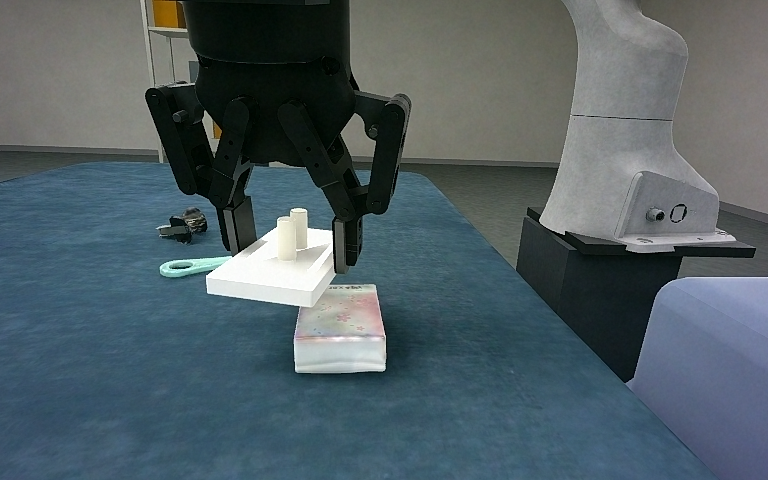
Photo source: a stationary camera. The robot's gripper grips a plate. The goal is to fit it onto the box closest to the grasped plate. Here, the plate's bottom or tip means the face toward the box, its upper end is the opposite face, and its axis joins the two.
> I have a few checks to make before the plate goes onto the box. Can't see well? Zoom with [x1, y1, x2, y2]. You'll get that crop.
[150, 160, 440, 450]
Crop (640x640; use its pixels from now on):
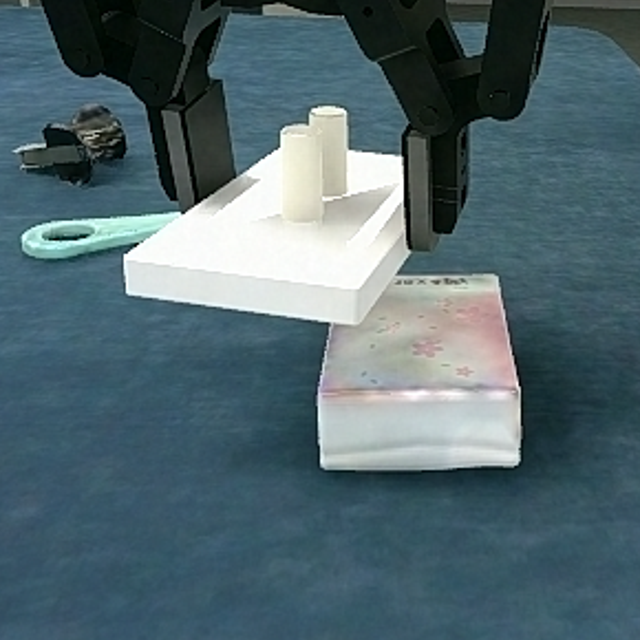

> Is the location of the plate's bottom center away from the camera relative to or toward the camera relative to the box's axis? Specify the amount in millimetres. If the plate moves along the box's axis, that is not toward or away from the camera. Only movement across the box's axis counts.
Away, 9 mm

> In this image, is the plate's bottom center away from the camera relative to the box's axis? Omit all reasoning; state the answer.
Yes

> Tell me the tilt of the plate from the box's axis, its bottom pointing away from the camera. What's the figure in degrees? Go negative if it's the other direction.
1

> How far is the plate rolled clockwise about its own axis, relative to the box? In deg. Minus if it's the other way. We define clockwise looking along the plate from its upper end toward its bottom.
16

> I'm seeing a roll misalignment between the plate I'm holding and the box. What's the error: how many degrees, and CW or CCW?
16° CW

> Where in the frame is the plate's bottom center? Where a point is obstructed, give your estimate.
(315, 235)

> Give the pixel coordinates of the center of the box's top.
(418, 324)

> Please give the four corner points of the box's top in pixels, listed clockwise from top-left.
(336, 272), (497, 271), (521, 390), (313, 393)

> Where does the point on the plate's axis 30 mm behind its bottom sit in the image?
(314, 134)

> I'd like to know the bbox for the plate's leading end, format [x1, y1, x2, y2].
[124, 171, 455, 327]

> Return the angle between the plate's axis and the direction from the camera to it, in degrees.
67°

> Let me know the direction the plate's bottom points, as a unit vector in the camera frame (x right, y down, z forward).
[-0.06, 0.95, 0.32]

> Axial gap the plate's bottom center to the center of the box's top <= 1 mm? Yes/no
No

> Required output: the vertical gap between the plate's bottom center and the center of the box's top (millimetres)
25 mm

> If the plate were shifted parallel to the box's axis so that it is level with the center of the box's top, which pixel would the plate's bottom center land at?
(317, 313)

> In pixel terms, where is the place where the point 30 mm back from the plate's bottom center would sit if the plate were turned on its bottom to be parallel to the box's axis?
(313, 134)

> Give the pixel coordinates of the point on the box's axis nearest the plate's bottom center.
(419, 245)
